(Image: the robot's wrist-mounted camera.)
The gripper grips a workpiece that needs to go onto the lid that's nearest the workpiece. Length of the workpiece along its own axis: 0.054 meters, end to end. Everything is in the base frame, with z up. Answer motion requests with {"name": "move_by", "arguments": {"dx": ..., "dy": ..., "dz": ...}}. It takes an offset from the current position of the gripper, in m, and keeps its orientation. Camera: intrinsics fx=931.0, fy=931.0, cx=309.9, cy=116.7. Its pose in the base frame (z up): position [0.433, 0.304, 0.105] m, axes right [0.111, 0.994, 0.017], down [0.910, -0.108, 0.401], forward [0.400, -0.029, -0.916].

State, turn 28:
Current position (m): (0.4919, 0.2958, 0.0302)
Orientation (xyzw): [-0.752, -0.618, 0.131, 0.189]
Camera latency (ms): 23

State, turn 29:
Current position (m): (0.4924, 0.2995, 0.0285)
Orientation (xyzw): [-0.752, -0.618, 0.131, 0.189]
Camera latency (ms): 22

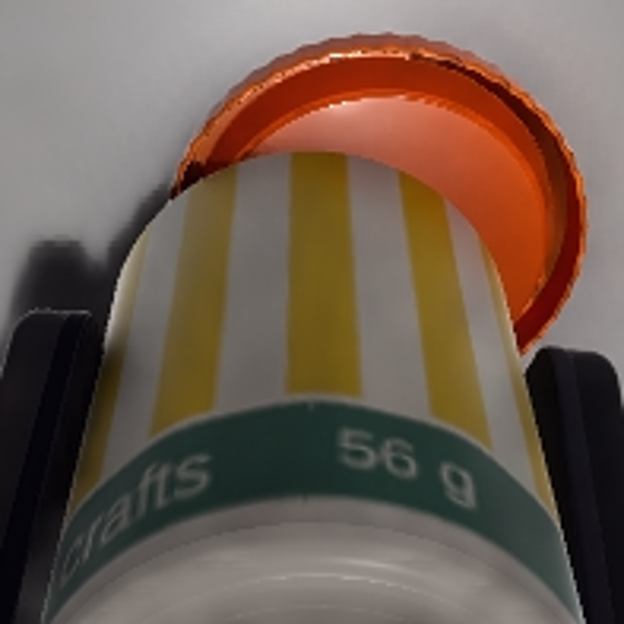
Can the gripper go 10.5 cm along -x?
{"name": "move_by", "arguments": {"dx": -0.1050, "dy": 0.0000, "dz": 0.0000}}
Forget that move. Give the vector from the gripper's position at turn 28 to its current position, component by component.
(0.0005, 0.0037, -0.0017)
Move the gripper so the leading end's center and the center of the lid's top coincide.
{"name": "move_by", "arguments": {"dx": -0.0062, "dy": 0.0090, "dz": -0.0072}}
